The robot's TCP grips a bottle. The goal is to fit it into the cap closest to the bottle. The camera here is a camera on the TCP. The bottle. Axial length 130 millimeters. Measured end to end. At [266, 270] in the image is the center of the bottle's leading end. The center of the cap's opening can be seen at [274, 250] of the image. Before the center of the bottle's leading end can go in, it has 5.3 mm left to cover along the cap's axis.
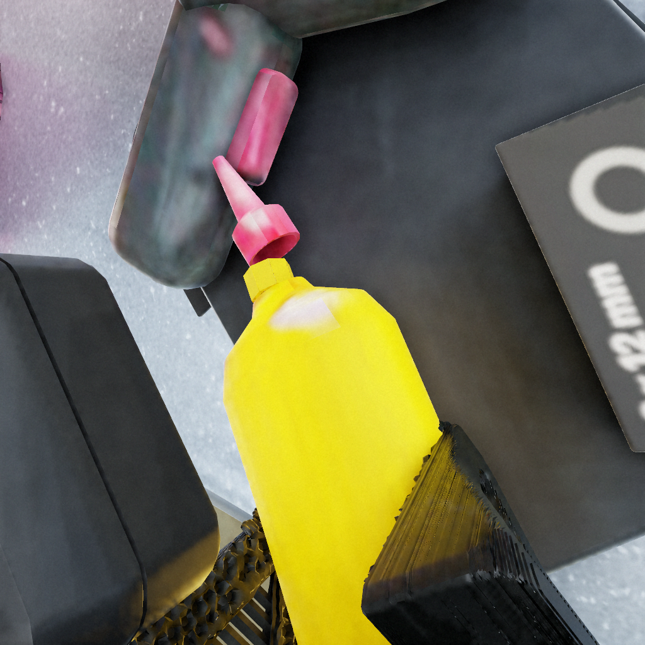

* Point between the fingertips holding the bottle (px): [369, 482]
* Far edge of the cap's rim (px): [278, 257]
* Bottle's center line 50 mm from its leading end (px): [319, 418]
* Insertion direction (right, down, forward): [-0.52, -0.84, 0.16]
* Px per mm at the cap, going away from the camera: 1.0
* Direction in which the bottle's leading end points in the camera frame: [-0.34, -0.88, 0.33]
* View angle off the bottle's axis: 63°
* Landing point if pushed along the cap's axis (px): [258, 256]
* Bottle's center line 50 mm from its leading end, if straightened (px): [348, 406]

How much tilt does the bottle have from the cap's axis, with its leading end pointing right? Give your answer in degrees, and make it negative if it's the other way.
10

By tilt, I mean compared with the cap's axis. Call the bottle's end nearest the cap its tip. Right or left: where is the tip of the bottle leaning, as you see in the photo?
right

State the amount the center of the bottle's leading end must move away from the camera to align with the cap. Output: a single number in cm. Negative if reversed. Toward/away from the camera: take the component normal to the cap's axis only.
0.27

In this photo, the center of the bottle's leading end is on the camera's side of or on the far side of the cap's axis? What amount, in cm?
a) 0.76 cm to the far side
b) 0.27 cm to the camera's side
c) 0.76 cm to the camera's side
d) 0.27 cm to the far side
b

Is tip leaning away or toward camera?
away

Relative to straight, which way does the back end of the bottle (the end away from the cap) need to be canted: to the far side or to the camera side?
Far side

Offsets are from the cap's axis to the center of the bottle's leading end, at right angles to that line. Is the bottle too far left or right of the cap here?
left

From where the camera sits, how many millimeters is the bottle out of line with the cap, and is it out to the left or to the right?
5.6 mm, to the left
